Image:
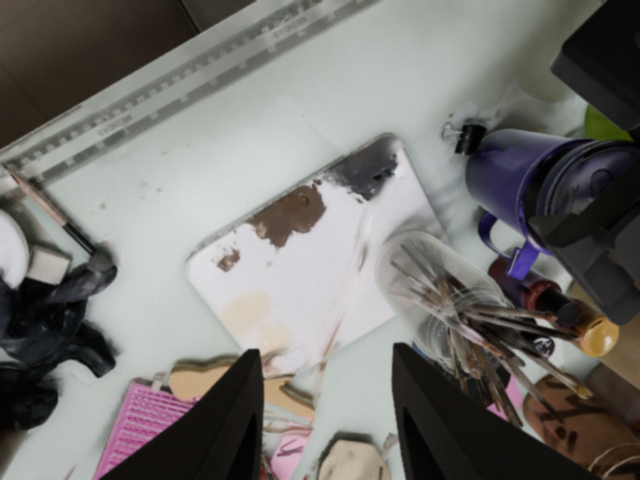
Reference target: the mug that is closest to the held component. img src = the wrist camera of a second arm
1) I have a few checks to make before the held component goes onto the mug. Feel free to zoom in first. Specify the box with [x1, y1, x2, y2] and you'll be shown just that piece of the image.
[440, 80, 640, 280]
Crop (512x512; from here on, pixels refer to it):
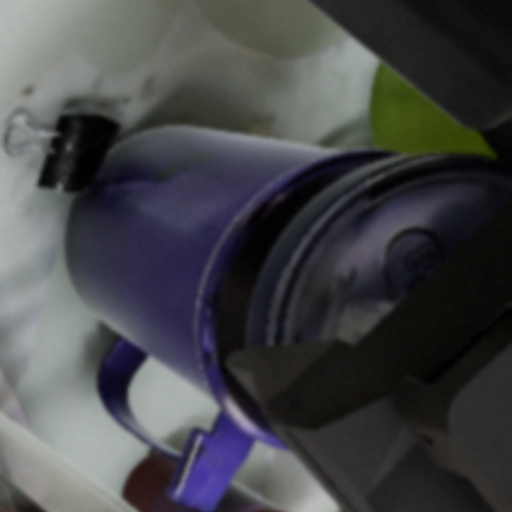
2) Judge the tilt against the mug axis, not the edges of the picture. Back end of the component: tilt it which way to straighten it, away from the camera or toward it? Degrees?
Away from the camera, 7.0°
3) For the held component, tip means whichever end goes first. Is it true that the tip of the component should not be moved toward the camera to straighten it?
No
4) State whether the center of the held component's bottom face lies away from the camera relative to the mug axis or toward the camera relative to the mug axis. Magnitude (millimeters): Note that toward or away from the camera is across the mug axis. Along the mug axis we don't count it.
0.6 mm toward
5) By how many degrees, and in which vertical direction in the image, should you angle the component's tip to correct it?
3.9° up
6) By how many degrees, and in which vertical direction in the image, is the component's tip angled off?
3.9° down
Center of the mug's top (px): (347, 307)
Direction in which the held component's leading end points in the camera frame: [-0.10, -0.21, 0.97]
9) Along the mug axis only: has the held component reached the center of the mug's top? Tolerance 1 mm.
No
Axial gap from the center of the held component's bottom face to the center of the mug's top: 23.9 mm
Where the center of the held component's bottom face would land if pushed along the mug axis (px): (346, 305)
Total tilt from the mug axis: 8.0°
